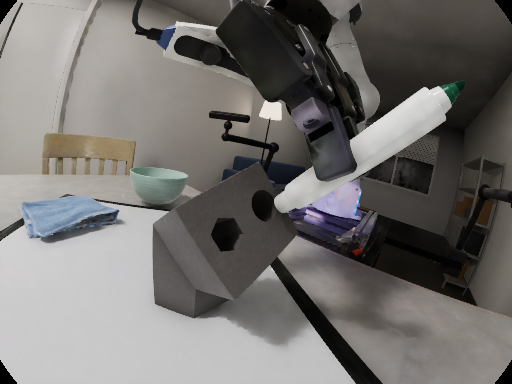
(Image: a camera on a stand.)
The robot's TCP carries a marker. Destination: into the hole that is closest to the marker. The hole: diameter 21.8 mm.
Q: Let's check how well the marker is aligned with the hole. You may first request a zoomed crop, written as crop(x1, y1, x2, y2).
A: crop(230, 160, 340, 270)
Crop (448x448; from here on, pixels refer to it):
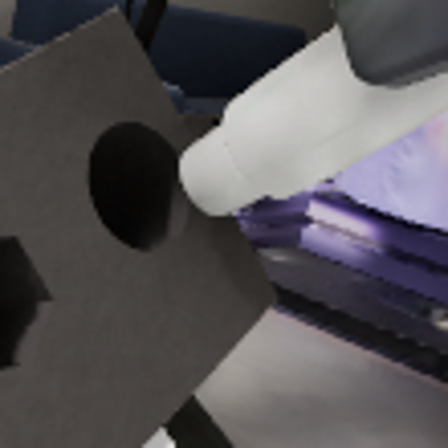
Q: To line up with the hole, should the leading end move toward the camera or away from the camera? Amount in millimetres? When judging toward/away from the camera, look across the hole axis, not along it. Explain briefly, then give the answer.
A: Leading end at [206, 182], hole at [140, 185]
Gap along the axis ≈ 3.7 mm
Pushed straight in, it lands at [191, 186]
Its miss has a component of 48.0 px away from the camera
Scale that way ≈ 4.21 px/mm
Offset = 48.0 / 4.21 = 11.4 mm
=> toward, 11.4 mm
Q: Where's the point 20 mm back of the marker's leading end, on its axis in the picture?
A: [290, 130]
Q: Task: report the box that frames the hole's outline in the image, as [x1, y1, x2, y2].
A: [87, 122, 189, 251]
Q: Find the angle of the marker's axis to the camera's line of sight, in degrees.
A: 50°
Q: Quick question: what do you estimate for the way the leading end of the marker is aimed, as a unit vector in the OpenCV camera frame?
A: [-0.57, 0.44, 0.69]
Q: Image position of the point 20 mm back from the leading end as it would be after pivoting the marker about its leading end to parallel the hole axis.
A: [296, 152]
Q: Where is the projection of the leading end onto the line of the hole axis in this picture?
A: [155, 180]
